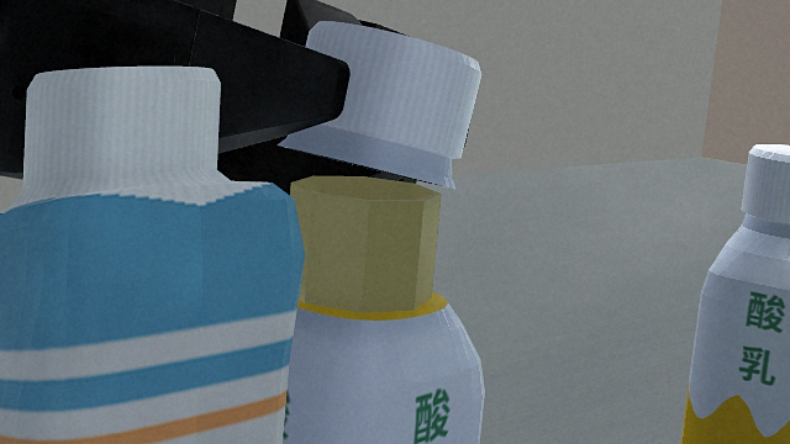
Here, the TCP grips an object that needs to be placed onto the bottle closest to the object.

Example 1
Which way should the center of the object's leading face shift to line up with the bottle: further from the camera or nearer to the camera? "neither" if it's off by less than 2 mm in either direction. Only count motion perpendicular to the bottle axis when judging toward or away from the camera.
neither
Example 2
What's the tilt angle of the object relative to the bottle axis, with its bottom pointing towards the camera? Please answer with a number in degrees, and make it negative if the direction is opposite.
8.8
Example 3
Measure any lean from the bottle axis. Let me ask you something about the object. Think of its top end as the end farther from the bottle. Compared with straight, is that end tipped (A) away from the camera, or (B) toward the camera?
A
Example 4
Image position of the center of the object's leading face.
(367, 167)
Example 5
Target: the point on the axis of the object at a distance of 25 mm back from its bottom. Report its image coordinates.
(396, 50)
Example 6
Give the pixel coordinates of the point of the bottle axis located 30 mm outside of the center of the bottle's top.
(378, 43)
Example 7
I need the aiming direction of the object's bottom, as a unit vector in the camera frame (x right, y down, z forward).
[-0.24, 0.97, 0.03]
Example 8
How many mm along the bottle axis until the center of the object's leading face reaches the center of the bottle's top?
4 mm
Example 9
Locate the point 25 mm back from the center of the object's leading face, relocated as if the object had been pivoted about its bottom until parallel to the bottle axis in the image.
(377, 46)
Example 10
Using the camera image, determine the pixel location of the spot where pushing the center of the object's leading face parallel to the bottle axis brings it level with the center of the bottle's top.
(365, 188)
